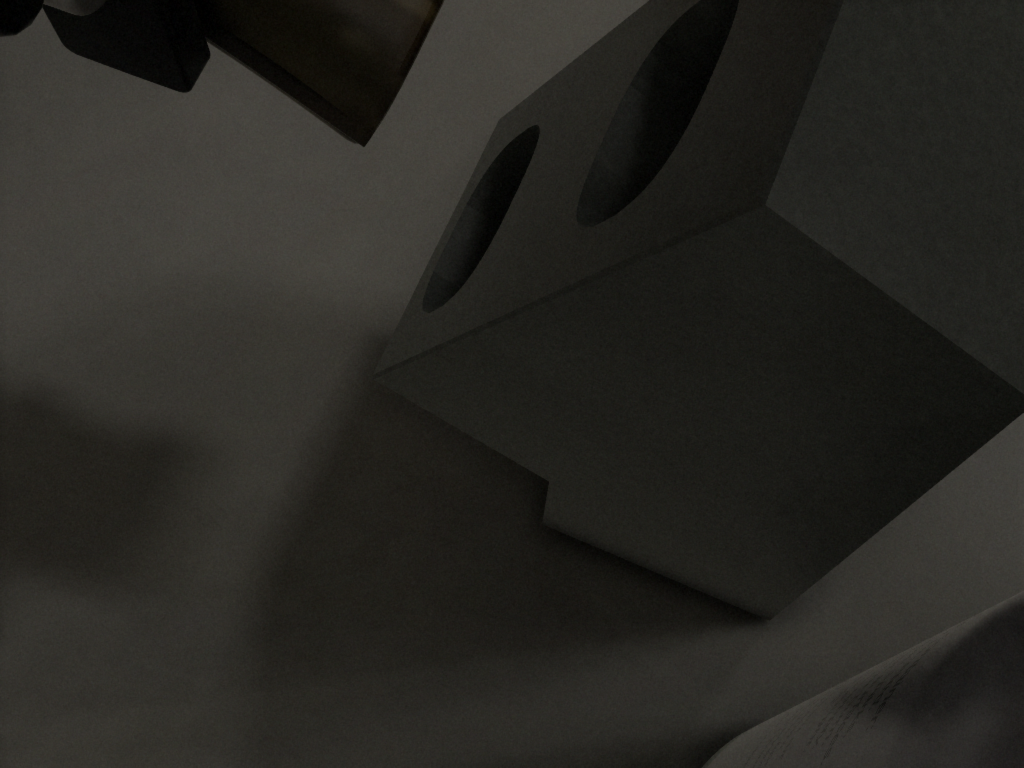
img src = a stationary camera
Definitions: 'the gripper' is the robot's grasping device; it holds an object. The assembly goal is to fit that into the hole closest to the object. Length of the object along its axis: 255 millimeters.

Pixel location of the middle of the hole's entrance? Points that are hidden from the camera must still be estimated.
(479,218)

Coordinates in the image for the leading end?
(411,60)

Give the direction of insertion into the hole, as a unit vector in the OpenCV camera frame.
[0.81, 0.49, 0.33]

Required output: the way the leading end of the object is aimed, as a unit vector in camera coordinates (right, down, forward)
[0.85, 0.46, 0.26]

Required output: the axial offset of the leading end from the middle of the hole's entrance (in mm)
26 mm

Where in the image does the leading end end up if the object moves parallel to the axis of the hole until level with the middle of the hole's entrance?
(541,150)

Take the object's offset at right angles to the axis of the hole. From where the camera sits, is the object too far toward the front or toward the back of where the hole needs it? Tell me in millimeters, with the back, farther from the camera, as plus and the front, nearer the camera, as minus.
-10 mm

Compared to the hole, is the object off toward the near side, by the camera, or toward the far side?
Toward the near side, 10 mm.

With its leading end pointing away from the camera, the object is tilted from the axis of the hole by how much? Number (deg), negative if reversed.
-4

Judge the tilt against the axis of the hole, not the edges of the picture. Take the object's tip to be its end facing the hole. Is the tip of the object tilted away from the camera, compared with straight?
No

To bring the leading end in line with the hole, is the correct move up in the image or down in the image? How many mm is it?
Down, 15 mm

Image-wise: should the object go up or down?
Down

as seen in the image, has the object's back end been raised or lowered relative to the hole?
it's been lowered.
